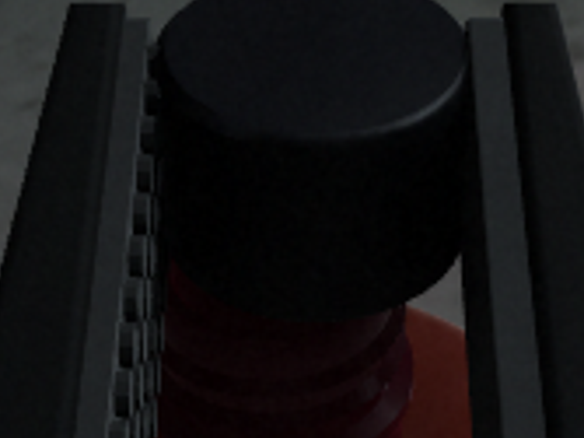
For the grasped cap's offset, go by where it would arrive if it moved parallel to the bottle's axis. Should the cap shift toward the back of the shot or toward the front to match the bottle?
Toward the back
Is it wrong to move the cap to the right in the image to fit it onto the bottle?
Yes
